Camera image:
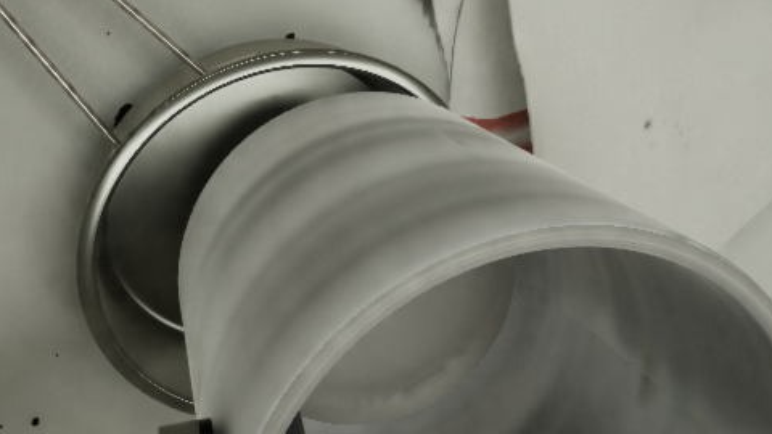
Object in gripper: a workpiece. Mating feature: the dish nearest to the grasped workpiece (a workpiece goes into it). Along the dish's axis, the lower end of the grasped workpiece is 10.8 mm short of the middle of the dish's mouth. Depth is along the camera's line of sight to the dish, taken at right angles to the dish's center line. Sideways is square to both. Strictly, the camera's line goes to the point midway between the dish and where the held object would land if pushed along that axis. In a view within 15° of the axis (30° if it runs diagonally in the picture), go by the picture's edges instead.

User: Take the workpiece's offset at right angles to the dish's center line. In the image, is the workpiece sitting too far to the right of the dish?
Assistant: Yes

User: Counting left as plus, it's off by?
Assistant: -10.5 mm

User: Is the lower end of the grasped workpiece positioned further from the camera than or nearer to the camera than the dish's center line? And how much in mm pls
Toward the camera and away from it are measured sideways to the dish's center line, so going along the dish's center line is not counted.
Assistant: further, 6.0 mm

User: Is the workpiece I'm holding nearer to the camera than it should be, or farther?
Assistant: It's farther than it should be.

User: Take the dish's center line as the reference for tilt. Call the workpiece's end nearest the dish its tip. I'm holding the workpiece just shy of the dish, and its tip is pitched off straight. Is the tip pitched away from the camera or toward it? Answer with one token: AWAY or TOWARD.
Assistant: AWAY

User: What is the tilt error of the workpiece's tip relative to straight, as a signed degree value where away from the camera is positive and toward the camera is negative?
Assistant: +12.5°

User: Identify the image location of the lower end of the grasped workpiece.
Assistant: (359, 267)

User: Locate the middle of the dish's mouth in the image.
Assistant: (294, 251)

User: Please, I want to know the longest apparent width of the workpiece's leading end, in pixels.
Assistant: 358 px

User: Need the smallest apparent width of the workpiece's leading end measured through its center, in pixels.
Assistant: 325 px

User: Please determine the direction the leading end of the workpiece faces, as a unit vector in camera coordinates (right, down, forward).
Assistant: [-0.22, -0.22, 0.95]

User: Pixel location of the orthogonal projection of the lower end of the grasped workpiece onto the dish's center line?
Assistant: (309, 275)

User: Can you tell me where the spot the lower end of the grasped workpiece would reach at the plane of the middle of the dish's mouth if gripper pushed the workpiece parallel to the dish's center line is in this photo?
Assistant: (343, 244)
